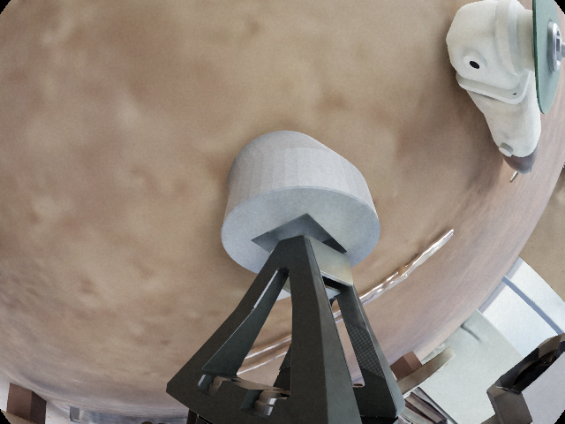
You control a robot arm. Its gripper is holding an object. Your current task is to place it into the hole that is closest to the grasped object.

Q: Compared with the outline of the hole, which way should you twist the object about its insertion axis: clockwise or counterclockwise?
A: Twist it clockwise.
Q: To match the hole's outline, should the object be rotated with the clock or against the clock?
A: with
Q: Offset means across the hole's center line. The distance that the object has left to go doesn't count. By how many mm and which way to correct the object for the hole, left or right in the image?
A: 3.8 mm left
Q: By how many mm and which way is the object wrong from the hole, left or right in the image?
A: 3.8 mm right
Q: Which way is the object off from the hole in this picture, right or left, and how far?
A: Right, 3.8 mm
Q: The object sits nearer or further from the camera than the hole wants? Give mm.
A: Further, 5.5 mm.
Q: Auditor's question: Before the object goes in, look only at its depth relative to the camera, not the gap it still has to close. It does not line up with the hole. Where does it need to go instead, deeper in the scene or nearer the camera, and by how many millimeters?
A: Nearer the camera, 5.5 mm
